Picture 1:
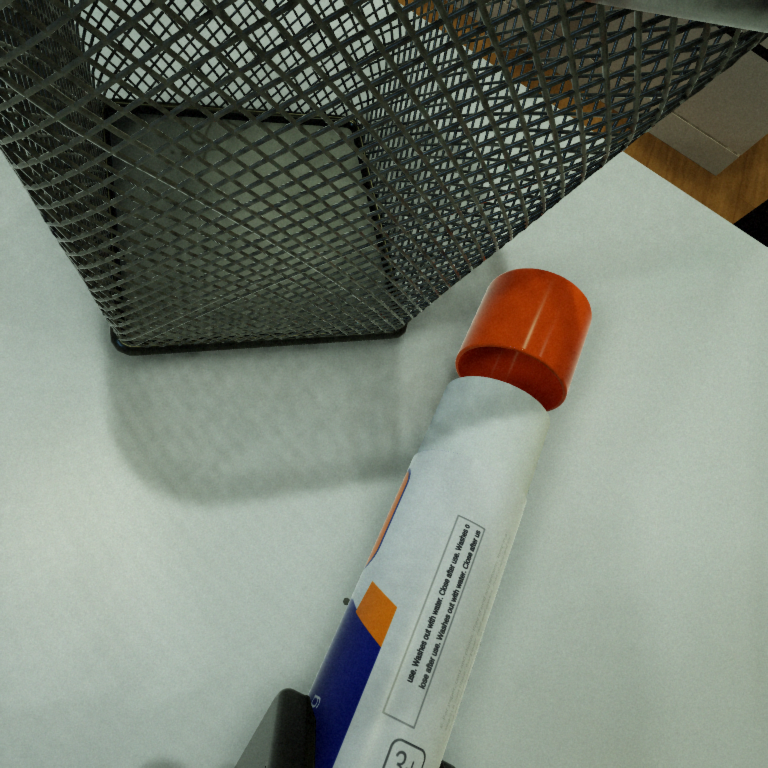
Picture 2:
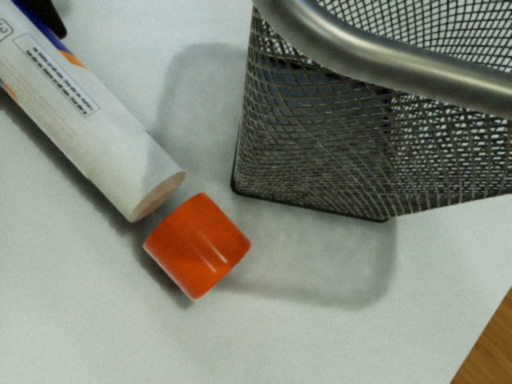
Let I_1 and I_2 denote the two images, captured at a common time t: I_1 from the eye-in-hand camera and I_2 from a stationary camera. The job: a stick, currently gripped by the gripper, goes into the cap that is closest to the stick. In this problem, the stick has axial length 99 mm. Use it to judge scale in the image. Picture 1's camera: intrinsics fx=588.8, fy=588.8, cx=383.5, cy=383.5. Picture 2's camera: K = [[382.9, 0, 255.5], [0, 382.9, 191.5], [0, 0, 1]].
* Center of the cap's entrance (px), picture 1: (508, 380)
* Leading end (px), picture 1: (495, 409)
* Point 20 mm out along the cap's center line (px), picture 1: (480, 451)
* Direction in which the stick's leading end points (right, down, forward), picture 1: [0.40, -0.80, 0.45]
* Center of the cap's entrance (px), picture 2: (174, 219)
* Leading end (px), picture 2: (158, 197)
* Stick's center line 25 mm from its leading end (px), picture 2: (109, 144)
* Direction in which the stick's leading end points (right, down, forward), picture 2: [0.69, 0.72, -0.07]
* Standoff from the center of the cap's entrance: 9 mm
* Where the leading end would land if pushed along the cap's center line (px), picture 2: (176, 216)
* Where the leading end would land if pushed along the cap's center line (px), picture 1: (508, 376)
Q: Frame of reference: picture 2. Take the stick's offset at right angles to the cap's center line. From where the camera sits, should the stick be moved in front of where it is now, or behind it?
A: behind
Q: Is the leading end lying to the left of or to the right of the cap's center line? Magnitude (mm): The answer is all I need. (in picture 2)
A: 1 mm right
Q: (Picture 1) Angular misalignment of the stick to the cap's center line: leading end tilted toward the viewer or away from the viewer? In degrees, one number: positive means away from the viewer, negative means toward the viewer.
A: 0
